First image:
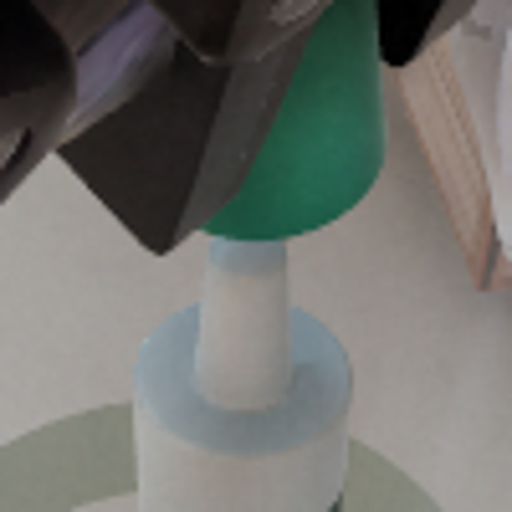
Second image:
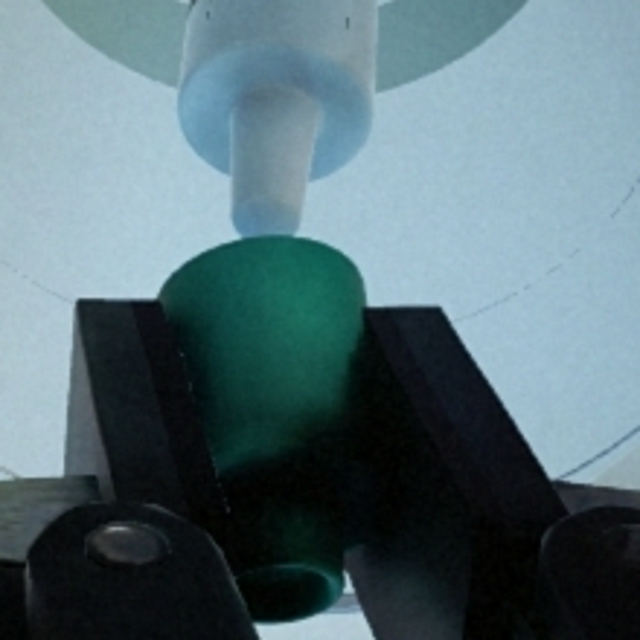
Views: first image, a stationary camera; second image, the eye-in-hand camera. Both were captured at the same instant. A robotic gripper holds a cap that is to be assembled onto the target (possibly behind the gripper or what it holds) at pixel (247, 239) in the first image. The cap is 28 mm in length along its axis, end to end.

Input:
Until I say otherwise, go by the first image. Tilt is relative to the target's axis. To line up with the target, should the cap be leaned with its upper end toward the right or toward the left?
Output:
Its upper end should be leaned toward the right.

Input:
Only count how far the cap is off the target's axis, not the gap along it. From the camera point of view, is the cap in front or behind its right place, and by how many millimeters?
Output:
In front, 1 mm

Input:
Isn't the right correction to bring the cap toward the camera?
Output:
No

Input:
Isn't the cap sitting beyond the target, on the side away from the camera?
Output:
No

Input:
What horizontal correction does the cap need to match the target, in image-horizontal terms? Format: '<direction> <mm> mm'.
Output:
left 1 mm

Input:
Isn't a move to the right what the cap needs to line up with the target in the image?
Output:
No

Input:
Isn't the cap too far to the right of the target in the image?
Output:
Yes
